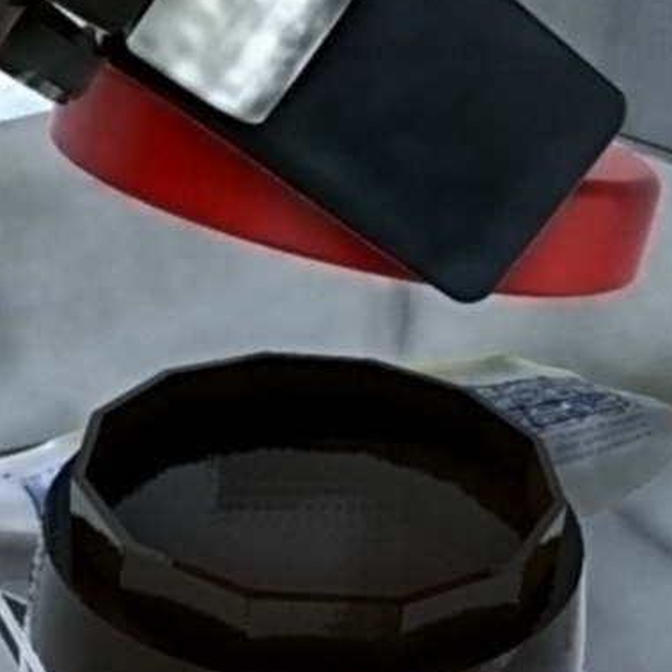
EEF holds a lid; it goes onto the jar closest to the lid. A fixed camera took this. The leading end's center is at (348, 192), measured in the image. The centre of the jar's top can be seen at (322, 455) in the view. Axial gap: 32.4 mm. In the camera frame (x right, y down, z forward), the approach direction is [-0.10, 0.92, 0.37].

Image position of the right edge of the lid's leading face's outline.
(631, 261)
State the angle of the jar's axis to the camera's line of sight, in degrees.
60°
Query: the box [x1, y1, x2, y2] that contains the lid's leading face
[48, 110, 637, 300]
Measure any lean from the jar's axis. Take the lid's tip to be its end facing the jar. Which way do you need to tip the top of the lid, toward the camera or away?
toward
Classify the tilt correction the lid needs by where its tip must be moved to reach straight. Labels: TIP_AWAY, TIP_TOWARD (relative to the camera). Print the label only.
TIP_AWAY
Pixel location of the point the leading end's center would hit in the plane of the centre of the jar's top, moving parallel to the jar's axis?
(322, 452)
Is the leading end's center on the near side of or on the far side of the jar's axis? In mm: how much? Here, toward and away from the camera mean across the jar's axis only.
Far side, 1 mm
